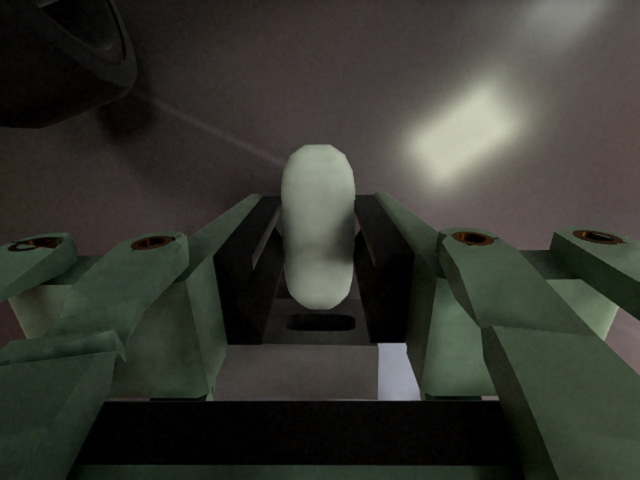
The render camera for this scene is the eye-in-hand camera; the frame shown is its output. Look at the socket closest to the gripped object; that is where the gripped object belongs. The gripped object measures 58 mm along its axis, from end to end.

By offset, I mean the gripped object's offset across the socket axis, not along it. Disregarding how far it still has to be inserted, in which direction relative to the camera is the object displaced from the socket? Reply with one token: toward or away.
away
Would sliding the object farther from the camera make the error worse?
Yes
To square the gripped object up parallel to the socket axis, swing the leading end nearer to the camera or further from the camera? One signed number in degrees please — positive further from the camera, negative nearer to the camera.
-6
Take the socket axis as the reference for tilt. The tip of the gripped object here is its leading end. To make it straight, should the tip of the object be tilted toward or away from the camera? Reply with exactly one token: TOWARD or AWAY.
TOWARD
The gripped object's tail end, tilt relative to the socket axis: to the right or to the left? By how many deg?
0°
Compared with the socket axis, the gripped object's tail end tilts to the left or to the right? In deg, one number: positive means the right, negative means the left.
0
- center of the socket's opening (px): (319, 322)
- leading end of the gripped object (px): (319, 307)
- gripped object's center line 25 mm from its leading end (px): (318, 243)
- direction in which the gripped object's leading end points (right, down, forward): [0.01, 0.96, 0.28]
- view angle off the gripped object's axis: 61°
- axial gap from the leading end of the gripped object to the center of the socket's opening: 3.4 mm
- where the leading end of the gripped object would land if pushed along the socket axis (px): (319, 315)
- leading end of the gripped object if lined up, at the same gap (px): (319, 313)
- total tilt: 6°
